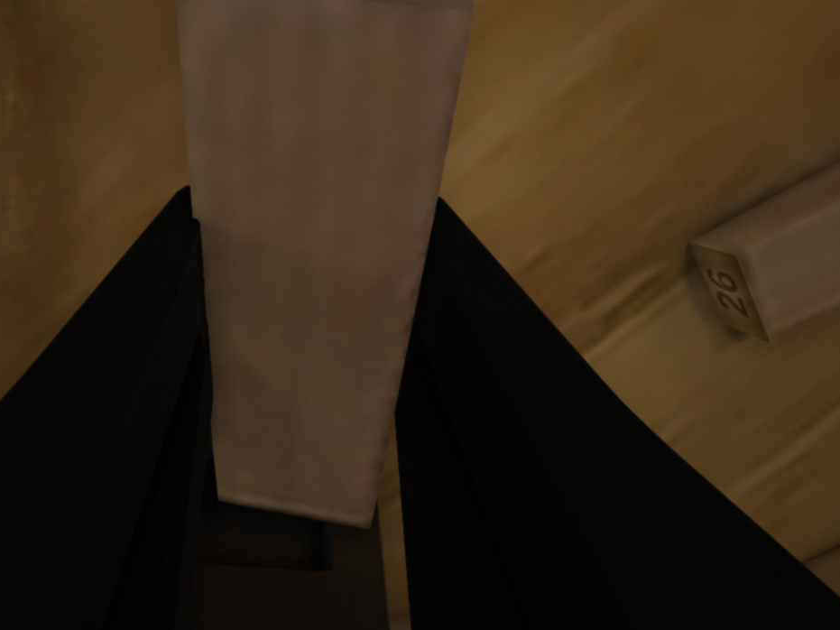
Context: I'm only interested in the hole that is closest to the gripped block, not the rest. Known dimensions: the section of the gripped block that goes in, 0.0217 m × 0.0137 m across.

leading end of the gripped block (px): [302, 474]
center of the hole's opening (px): [252, 510]
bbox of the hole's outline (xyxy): [159, 455, 334, 572]
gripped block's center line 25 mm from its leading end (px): [309, 351]
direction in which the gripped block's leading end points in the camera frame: [-0.05, 0.79, 0.61]
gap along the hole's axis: 14 mm
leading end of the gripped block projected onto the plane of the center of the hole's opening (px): [291, 525]
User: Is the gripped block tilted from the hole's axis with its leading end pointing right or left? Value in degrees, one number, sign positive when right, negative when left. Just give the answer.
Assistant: +5
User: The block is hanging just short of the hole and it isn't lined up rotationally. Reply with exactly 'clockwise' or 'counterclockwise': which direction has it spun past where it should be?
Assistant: clockwise
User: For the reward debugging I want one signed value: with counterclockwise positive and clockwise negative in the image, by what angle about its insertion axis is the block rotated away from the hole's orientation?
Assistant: -10°
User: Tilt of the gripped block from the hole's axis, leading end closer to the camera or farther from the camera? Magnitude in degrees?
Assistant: 1° farther
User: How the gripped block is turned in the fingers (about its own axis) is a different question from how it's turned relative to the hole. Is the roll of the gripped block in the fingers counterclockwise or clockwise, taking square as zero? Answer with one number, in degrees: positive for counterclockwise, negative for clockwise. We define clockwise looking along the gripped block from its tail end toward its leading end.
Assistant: -11
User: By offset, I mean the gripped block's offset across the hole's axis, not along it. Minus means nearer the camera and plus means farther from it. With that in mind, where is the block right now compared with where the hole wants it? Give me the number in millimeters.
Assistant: -1 mm
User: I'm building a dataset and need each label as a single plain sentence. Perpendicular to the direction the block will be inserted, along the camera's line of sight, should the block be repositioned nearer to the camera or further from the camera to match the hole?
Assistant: It should be repositioned further from the camera.
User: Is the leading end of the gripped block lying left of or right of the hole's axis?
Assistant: right
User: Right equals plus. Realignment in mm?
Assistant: -6 mm
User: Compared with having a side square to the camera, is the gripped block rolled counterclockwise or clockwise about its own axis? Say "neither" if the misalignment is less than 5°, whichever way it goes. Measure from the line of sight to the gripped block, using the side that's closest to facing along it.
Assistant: clockwise
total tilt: 5°
